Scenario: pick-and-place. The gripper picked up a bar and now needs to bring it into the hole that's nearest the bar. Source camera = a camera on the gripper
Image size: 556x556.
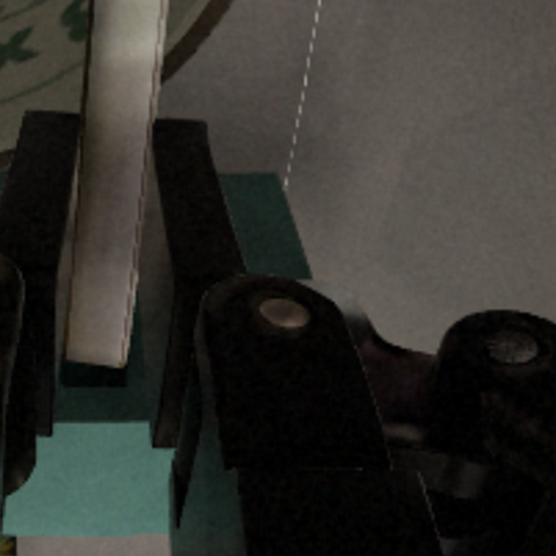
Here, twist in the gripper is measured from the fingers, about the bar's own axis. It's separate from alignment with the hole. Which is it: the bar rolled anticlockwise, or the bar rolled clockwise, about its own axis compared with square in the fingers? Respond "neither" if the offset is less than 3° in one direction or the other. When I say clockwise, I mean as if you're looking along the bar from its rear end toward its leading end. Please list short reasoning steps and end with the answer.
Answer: Across its leading end, its midline runs from (63, 350) to (126, 359)
Square in the fingers, that would run from (63, 352) to (127, 357)
So it's rolled about 6° clockwise
So: Clockwise
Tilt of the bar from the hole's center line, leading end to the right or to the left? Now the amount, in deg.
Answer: Left, 1°
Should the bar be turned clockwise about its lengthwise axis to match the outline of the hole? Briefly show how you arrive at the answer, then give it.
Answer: Across its leading end, its midline runs from (63, 350) to (126, 359)
Matched to the hole, that would run from (62, 354) to (127, 355)
So it's rolled about 11° clockwise
So: No
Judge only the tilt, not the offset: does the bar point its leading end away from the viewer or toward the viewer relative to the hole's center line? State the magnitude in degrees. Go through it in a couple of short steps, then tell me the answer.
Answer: Leading end at (95, 355)
50 mm back along its center line: (126, 28)
If it were straight, that would be at (118, 53)
The difference has a component of 28.3 px away from the viewer
At about 4.31 px/mm, that's 28.3 / 4.31 = 6.6 mm
Its rear end leans asin(6.6 / 50) = 8° that way, so its leading end points toward the viewer
So: Toward, 8°
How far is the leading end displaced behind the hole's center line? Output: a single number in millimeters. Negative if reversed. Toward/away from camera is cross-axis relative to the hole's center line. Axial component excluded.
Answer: -1.6
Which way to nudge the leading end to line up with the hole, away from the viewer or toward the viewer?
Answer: Away
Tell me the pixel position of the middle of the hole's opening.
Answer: (95, 370)
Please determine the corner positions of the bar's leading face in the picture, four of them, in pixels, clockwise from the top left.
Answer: (66, 339), (128, 348), (124, 370), (60, 361)
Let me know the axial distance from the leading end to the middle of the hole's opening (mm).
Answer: 5.5 mm
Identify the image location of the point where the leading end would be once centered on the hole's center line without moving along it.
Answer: (97, 346)
